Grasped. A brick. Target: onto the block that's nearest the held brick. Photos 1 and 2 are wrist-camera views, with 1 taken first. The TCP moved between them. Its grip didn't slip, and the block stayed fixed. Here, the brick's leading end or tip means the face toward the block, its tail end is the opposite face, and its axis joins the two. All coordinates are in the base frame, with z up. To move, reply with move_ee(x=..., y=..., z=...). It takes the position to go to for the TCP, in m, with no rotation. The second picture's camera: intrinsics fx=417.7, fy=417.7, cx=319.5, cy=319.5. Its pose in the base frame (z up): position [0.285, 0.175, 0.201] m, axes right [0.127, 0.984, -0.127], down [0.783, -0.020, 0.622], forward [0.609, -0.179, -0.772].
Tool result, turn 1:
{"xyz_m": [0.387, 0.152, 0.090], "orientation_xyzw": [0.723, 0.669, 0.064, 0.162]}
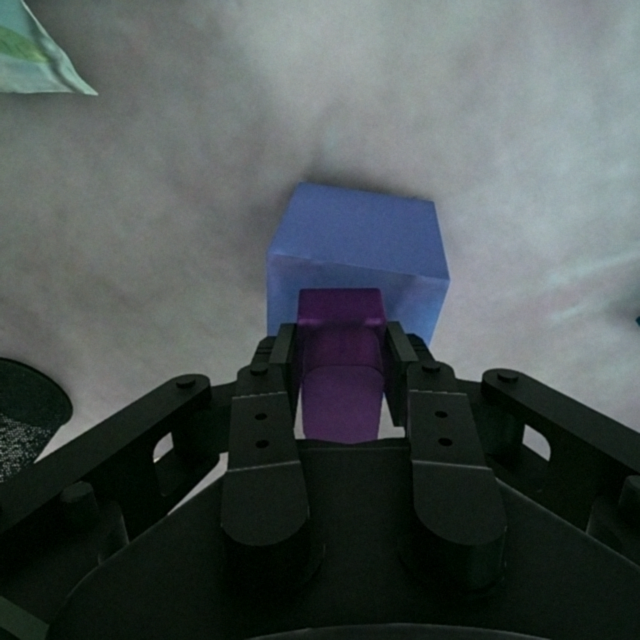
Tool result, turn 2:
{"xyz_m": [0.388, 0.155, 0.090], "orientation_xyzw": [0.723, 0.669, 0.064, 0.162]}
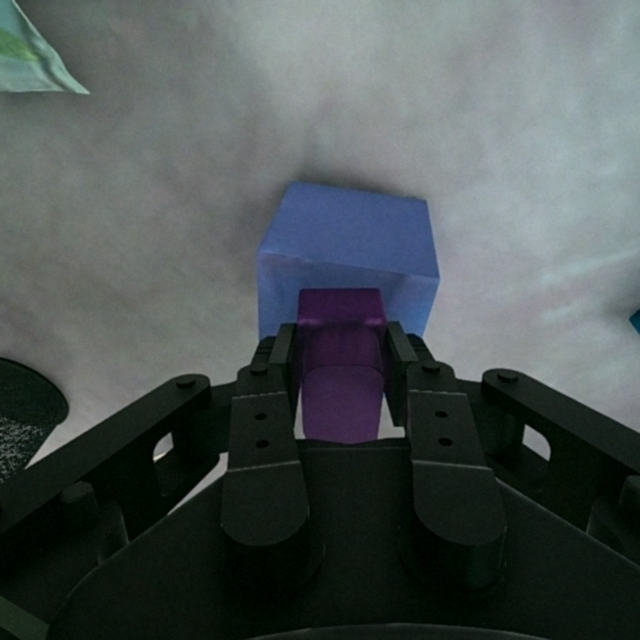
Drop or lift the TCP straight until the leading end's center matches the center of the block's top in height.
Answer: move_ee(x=0.388, y=0.155, z=0.084)
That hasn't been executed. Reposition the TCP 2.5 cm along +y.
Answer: move_ee(x=0.388, y=0.180, z=0.090)
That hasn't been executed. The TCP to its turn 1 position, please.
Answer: move_ee(x=0.387, y=0.152, z=0.090)
